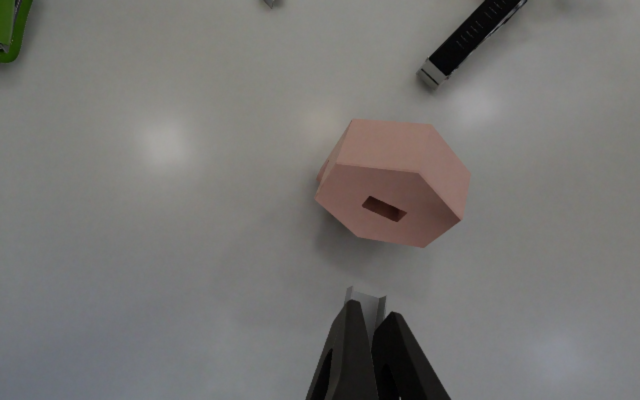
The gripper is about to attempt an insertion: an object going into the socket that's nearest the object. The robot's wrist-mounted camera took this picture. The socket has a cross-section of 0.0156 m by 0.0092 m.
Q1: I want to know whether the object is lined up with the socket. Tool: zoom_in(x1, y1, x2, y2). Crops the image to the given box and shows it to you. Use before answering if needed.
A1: zoom_in(220, 120, 450, 350)
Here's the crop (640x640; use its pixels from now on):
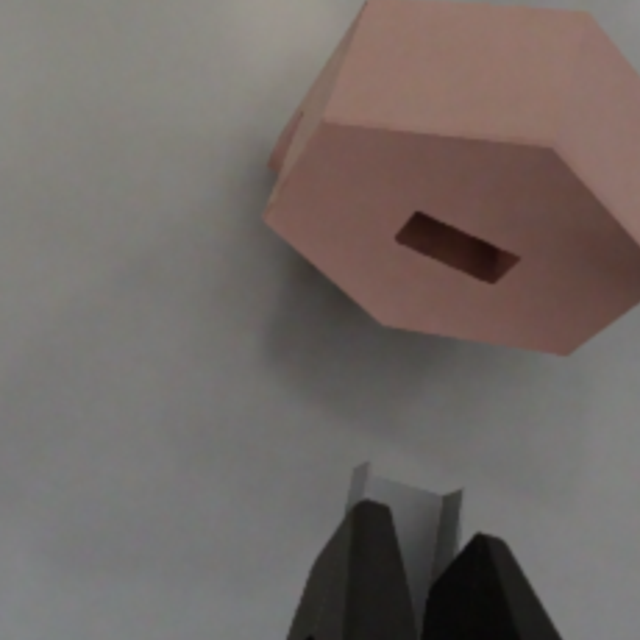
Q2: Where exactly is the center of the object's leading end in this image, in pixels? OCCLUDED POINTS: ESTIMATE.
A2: (408, 479)
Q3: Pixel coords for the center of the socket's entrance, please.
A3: (455, 249)
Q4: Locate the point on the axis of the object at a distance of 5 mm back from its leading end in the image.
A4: (401, 521)
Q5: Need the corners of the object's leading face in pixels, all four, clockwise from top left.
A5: (350, 469), (369, 460), (467, 489), (445, 497)
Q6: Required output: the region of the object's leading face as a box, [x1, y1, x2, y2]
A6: [350, 460, 467, 497]
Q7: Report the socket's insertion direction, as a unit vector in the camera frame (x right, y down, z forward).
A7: [0.31, -0.80, 0.51]
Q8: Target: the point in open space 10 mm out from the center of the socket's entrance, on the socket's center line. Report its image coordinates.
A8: (437, 311)
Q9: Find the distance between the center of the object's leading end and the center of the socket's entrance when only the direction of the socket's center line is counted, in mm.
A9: 35.7
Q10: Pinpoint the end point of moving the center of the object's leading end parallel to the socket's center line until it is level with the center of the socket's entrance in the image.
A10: (478, 233)
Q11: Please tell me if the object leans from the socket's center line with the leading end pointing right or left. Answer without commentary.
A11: left
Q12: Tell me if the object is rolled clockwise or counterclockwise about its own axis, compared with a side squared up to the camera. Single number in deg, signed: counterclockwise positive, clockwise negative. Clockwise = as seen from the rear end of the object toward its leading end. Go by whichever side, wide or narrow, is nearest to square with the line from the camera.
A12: -21
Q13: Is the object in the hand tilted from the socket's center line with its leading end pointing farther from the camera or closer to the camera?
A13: closer
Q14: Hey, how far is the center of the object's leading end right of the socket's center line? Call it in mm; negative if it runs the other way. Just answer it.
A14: 2.3
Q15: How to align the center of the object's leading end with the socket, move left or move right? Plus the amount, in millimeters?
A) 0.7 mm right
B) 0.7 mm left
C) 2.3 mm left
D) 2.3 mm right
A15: C
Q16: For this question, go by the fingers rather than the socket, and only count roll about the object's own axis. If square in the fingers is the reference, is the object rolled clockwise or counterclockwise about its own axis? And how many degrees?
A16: 2° clockwise
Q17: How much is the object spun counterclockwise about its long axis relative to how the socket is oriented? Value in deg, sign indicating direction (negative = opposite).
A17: -3
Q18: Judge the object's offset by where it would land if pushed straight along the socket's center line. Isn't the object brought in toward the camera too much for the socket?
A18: Yes
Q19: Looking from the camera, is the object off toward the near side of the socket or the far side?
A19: Near side
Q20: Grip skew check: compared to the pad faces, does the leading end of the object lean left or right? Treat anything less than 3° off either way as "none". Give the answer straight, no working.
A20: none
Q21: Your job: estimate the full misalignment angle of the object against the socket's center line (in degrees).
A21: 9
